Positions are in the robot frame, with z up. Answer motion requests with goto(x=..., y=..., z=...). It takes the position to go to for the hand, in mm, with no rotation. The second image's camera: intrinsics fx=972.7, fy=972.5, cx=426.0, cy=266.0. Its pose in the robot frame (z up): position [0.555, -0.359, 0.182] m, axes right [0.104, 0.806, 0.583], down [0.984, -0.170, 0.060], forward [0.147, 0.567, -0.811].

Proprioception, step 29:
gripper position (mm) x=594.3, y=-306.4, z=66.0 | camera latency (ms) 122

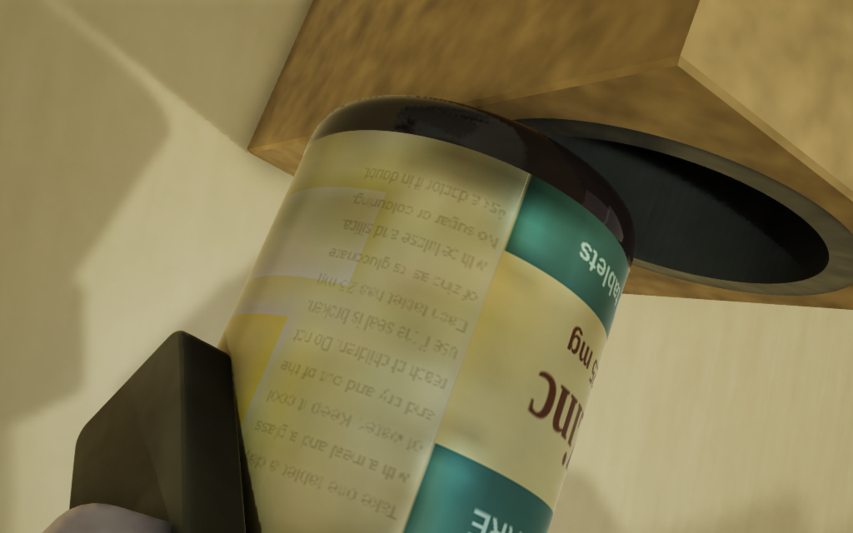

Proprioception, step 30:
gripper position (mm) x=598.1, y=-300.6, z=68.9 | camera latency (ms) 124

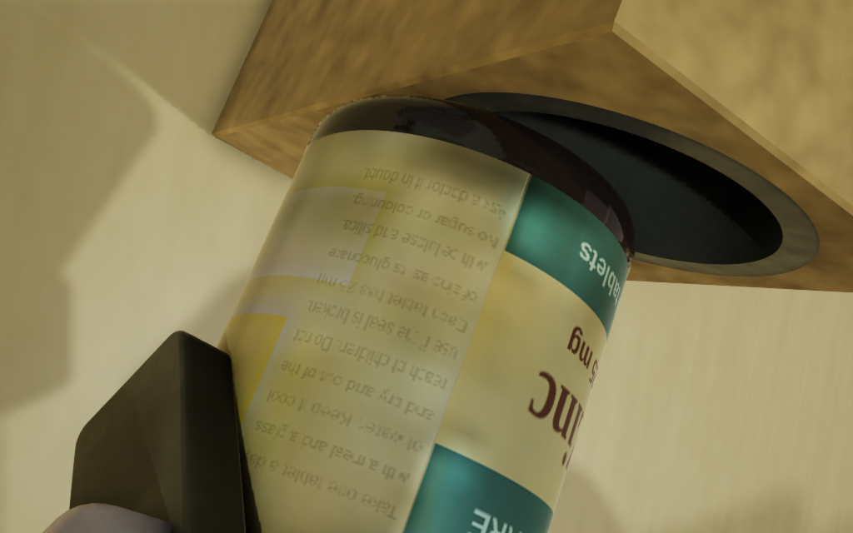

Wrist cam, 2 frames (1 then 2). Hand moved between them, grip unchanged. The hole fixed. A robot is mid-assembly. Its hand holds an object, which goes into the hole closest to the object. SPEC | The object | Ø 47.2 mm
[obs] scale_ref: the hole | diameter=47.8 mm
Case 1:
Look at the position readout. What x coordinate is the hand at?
598.1
